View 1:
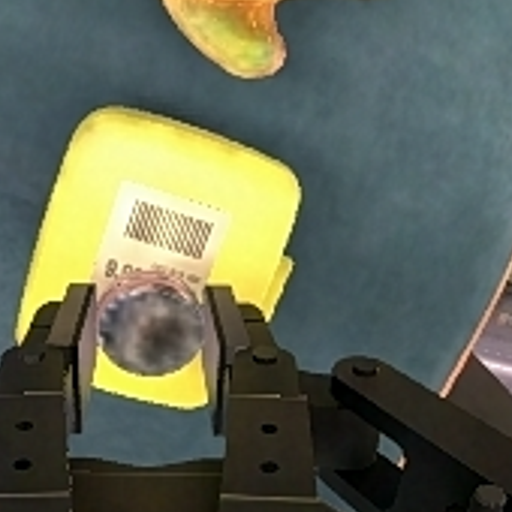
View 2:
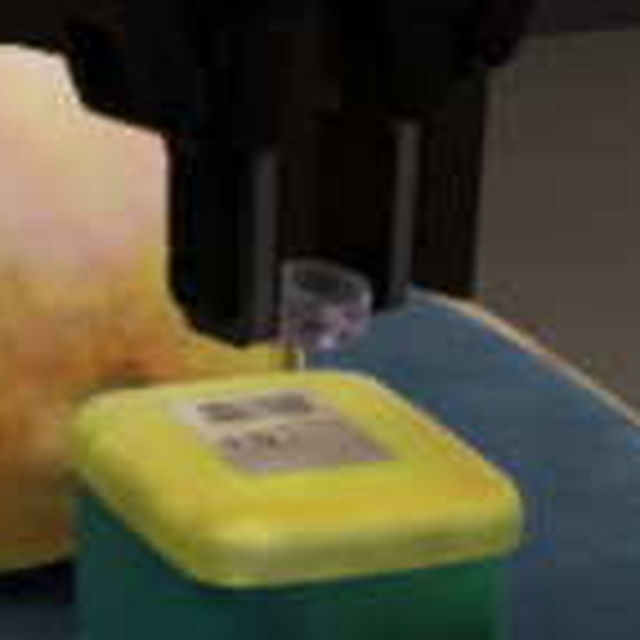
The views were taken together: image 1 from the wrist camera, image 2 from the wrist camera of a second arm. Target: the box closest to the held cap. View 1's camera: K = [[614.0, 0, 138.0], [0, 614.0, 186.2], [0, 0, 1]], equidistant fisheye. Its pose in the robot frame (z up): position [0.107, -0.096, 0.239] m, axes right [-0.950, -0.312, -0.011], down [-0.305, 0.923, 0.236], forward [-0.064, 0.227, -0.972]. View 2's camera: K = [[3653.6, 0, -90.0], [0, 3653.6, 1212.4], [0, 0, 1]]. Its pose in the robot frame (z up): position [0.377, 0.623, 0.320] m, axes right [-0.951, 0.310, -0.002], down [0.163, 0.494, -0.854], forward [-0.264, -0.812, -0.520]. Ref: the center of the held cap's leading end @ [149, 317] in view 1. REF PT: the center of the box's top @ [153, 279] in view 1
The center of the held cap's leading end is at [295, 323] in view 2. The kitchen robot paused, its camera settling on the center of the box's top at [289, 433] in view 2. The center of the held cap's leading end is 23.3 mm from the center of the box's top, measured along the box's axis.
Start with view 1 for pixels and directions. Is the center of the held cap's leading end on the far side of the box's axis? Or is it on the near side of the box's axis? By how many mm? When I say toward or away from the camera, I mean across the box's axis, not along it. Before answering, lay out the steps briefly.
View 1: leading end at [149, 317], box at [153, 279]
View 2: leading end at [295, 323], box at [289, 433]
Let g be the gap along the axis, d the offset away from view 1's camera, and s the offset to the right in view 1
s ≈ -1.3 mm
In view 1 it looks 10.0 mm out along the axis: 0.38 g + 0.92 d + 0.01 s = 10.0
In view 2 it looks 21.4 mm out along the axis: 0.94 g - 0.24 d + 0.23 s = 21.4
Solving: g = 23.4 mm, d = 1.2 mm
Final answer: 1.2 mm to the far side
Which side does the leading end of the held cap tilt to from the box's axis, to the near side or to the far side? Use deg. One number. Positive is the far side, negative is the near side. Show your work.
Leading end at [149, 317]
10 mm back along its center line: [148, 337]
If it were straight, that would be at [149, 335]
The difference has a component of 2.5 px to the far side
At about 3.55 px/mm, that's 2.5 / 3.55 = 0.7 mm
Its rear end leans asin(0.7 / 10) = 4° that way, so its leading end points to the near side
Final answer: -4
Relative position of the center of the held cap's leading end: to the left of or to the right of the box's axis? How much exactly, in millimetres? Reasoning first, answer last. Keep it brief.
Leading end at [149, 317], box at [153, 279]
Gap along the axis ≈ 23.3 mm
Pushed straight on, it lands at [148, 283]
Its miss has a component of 4.4 px left
Scale that way ≈ 3.37 px/mm
Offset = 4.4 / 3.37 = 1.3 mm
Final answer: 1.3 mm left
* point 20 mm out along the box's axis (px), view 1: [154, 308]
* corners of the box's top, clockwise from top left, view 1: [94, 132], [289, 197], [203, 402], [27, 352]
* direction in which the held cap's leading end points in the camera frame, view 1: [0.03, -0.30, 0.95]
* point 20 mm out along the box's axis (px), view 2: [294, 336]
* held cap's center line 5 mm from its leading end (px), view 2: [297, 299]
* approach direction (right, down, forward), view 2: [0.00, 0.85, 0.52]
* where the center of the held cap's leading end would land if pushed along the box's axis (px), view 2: [289, 436]
